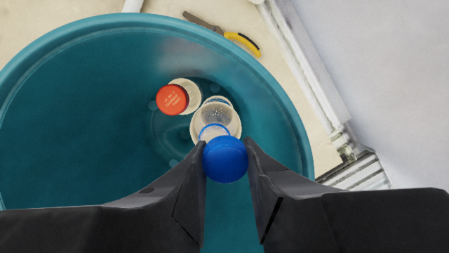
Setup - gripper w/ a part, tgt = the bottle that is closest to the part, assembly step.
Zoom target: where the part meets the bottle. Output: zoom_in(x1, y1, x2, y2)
zoom_in(190, 90, 290, 190)
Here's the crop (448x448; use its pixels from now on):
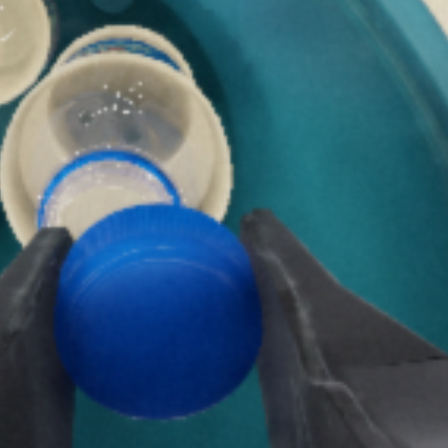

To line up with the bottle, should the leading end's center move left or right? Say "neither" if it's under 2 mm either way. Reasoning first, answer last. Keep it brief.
Leading end at [157, 293], bottle at [109, 240]
Gap along the axis ≈ 35.8 mm
Pushed straight on, it lands at [152, 230]
Its miss has a component of 42.8 px right
Scale that way ≈ 5.14 px/mm
Offset = 42.8 / 5.14 = 8.3 mm
=> Left

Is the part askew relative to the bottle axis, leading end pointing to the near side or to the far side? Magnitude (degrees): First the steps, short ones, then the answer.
If it were straight, the part would be seen about 20° from end-on
It's seen about 28° from end-on
Its tail end leans 28 - 20 = 8° to the far side, so its leading end points to the near side
=> 8° to the near side

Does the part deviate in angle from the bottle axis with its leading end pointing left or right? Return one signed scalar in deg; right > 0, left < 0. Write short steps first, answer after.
Leading end at [157, 293]
10 mm back along its center line: [159, 326]
If it were straight, that would be at [159, 317]
The difference has a component of 0.0 px right
At about 6.98 px/mm, that's 0.0 / 6.98 = 0.0 mm
Its tail end leans asin(0.0 / 10) = 0° that way
=> 0

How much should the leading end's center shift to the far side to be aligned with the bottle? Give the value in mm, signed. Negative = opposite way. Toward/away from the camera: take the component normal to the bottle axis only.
2.2

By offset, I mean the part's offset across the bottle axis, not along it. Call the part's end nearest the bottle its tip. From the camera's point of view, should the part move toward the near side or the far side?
Toward the far side.
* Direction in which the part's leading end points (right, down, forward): [-0.02, -0.34, 0.94]
